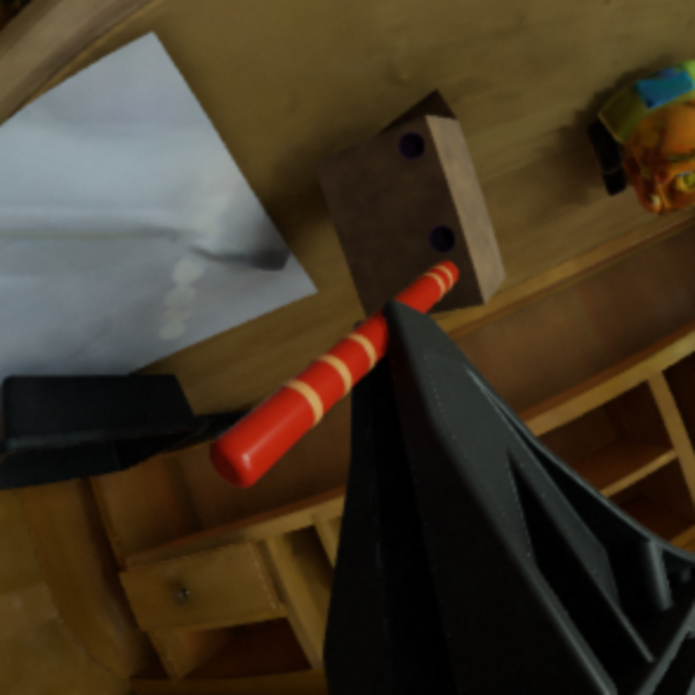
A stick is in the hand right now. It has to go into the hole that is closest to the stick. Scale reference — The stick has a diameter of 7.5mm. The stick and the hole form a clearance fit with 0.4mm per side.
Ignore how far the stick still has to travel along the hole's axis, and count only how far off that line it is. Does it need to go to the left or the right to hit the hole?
left
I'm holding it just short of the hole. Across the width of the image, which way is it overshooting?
To the right.
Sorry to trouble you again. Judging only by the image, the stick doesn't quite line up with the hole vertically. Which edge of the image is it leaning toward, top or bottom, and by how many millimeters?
Bottom, 4 mm
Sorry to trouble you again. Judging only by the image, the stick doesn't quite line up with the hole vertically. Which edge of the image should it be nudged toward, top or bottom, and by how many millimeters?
Top, 4 mm
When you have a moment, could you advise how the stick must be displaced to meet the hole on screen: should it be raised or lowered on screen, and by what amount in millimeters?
Raised, 4 mm
